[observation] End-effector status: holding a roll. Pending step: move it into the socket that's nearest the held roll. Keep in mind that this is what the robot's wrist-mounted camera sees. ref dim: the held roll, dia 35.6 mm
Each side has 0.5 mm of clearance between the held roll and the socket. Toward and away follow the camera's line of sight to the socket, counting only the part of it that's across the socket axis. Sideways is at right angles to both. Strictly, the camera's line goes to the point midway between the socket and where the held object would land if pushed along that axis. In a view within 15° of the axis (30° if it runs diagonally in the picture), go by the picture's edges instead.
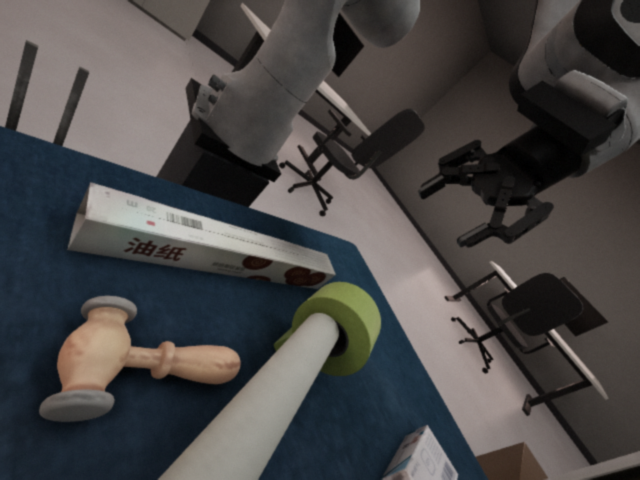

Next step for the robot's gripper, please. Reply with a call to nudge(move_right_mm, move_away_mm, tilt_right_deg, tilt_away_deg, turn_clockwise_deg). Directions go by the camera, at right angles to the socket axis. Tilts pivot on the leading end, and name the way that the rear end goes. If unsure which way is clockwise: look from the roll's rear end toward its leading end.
nudge(9.8, 2.8, -2, 5, 0)
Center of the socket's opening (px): (328, 337)
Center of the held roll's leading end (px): (321, 330)
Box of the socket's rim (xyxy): [311, 320, 346, 354]
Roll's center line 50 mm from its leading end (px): (301, 357)
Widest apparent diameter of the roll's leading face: 37 px
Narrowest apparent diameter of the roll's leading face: 32 px
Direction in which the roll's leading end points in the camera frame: [0.32, -0.13, 0.94]
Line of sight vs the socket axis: 37.1°
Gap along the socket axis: 3.1 mm
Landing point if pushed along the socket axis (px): (322, 328)
